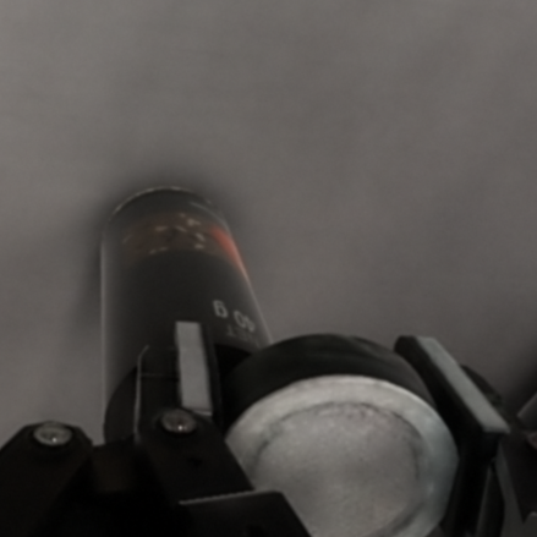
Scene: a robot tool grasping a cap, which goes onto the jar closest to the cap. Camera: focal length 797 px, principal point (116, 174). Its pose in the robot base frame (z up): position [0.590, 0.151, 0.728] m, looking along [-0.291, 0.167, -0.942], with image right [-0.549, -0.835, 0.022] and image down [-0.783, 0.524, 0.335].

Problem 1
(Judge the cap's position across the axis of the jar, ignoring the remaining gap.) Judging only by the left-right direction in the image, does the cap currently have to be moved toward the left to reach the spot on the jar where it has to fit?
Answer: Yes
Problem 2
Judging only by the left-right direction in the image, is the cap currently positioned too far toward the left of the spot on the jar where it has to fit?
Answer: No
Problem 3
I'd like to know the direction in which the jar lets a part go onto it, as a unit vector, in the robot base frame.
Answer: [0.00, 0.00, -1.00]
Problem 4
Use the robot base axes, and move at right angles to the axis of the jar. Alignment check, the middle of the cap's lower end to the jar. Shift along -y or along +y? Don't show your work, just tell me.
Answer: +y
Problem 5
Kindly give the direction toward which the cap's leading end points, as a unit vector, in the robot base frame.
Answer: [0.01, -0.05, -1.00]
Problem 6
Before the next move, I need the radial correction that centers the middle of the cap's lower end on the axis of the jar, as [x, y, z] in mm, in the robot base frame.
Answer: [-1.1, 22.5, 0.0]
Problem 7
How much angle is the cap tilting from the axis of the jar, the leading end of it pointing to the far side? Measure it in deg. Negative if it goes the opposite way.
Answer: -1
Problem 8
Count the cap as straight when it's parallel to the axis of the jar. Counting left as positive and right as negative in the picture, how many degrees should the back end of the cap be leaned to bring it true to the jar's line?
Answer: -3°
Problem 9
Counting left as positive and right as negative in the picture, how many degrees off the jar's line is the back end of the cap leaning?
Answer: 3°
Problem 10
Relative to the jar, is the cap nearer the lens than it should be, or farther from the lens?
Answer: Nearer
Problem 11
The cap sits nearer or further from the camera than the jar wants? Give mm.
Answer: Nearer, 7.5 mm.
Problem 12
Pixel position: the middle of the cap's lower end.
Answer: (317, 430)
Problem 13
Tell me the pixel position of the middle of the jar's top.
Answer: (200, 428)
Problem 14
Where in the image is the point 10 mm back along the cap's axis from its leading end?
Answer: (330, 469)
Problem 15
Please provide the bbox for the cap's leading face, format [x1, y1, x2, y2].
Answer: [204, 333, 431, 517]
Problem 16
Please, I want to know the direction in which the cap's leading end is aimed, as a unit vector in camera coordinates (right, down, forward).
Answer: [0.02, -0.37, 0.93]
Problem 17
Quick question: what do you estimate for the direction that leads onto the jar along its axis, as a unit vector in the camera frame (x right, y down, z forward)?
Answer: [-0.02, -0.34, 0.94]
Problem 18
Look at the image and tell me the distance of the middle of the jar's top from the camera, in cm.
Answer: 17.3 cm
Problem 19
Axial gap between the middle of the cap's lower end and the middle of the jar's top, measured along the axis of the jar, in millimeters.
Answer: 18.5 mm
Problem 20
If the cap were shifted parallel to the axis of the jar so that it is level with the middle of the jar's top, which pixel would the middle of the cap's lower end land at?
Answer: (293, 371)
